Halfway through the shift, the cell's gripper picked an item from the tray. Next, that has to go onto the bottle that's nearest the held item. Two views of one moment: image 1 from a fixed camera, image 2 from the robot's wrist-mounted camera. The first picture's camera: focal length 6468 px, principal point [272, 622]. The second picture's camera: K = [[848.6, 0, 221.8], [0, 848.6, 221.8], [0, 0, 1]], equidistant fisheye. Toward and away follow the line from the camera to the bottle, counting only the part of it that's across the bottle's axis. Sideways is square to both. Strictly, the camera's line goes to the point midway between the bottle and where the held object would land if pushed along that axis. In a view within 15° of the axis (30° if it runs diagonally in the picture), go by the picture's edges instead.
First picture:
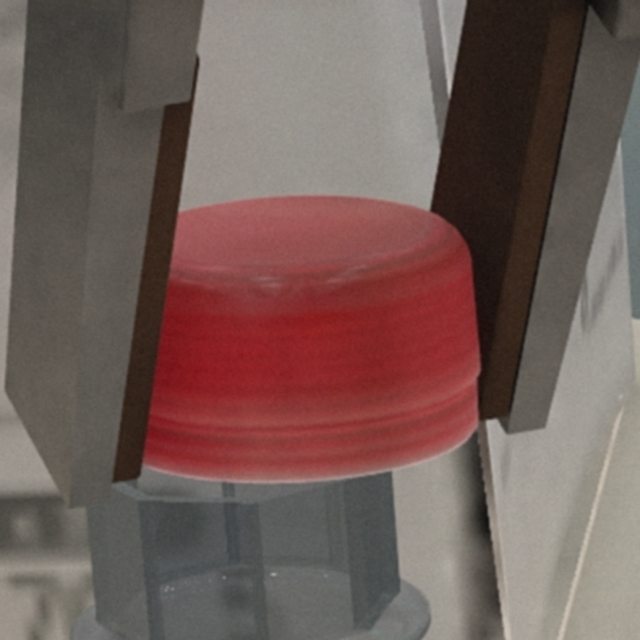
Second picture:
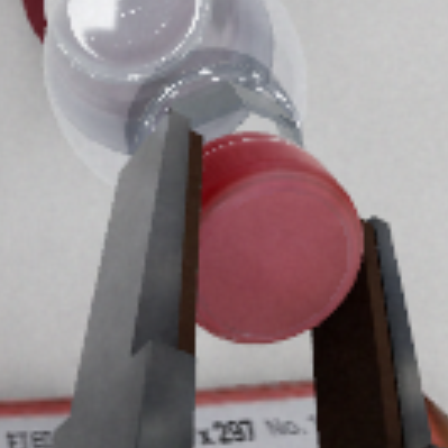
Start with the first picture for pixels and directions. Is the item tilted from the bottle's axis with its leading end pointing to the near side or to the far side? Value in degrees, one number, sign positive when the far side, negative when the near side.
-2
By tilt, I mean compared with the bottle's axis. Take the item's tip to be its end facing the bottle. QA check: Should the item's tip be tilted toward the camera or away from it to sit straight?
The tip should be tilted 2° away from the camera.
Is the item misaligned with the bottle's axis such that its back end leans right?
yes
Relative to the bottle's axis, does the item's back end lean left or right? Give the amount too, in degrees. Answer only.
right, 2°
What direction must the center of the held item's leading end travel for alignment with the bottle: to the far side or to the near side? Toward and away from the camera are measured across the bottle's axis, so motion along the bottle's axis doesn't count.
far side
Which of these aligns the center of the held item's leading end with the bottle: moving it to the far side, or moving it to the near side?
far side
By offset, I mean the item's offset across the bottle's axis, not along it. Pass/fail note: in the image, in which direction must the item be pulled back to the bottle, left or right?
Left
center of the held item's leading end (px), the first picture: [296, 433]
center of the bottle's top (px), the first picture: [236, 456]
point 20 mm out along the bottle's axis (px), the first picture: [218, 237]
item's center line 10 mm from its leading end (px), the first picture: [291, 322]
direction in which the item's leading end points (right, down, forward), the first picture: [0.05, 0.95, 0.30]
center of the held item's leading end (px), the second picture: [242, 218]
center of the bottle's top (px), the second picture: [238, 176]
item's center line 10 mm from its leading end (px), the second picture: [259, 243]
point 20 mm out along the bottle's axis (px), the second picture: [266, 223]
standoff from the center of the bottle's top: 2.9 mm
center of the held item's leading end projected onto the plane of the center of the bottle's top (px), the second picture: [239, 212]
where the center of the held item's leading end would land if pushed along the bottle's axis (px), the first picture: [299, 464]
